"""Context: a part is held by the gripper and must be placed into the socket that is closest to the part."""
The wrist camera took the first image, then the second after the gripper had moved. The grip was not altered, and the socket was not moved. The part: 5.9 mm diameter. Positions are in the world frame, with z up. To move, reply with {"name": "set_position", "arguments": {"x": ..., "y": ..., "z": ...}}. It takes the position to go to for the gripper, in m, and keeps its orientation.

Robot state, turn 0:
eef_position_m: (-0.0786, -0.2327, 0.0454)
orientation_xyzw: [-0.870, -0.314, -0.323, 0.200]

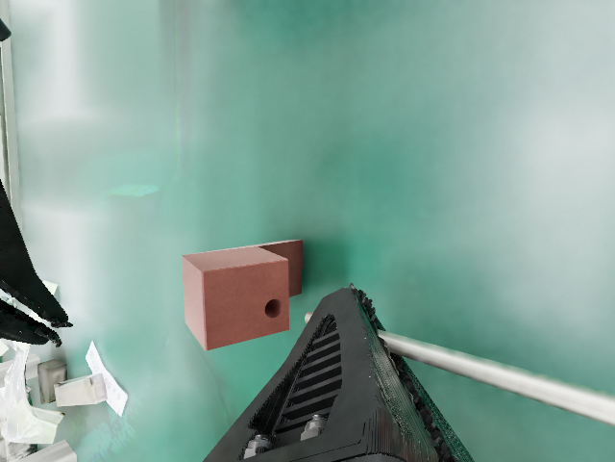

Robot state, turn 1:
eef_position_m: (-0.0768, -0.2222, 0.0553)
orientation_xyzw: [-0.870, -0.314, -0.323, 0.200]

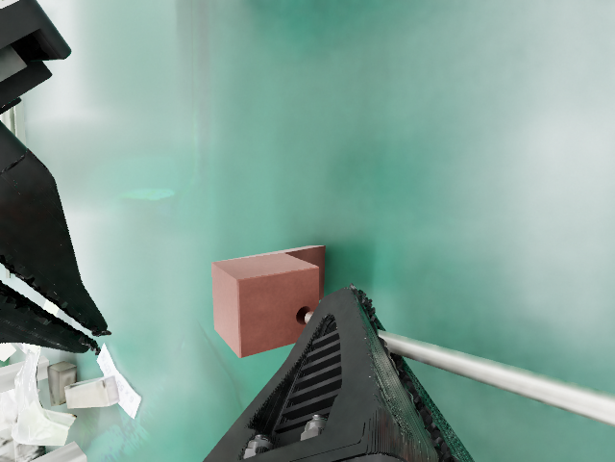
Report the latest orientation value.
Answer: [-0.870, -0.314, -0.323, 0.200]
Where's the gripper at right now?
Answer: (-0.0768, -0.2222, 0.0553)
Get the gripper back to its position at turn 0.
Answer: {"name": "set_position", "arguments": {"x": -0.0786, "y": -0.2327, "z": 0.0454}}
